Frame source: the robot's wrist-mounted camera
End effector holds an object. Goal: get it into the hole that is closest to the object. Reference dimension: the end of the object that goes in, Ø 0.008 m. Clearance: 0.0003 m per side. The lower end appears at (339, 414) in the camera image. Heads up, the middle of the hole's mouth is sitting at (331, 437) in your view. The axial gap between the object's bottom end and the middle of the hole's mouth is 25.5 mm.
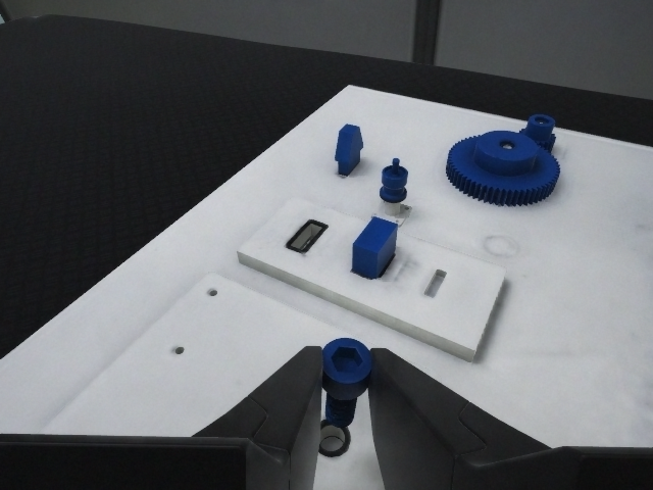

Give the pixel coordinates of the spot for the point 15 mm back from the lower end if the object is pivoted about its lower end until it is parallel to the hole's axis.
(338, 386)
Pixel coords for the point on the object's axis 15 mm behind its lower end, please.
(343, 387)
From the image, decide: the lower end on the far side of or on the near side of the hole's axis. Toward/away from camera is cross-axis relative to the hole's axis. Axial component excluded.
Near side
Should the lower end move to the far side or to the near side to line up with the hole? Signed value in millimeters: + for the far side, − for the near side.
5
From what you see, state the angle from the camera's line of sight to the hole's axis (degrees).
24
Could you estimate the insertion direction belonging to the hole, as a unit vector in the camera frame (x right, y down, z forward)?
[0.03, 0.73, 0.68]
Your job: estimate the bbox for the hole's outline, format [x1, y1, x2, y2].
[318, 424, 344, 451]
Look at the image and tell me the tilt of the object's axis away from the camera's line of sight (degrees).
26
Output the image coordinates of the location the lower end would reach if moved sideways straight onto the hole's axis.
(329, 398)
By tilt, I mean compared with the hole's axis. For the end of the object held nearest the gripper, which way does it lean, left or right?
right
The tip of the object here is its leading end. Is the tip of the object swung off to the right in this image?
No.
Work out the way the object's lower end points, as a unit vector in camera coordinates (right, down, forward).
[-0.04, 0.73, 0.68]
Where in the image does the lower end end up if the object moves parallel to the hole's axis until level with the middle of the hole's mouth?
(340, 452)
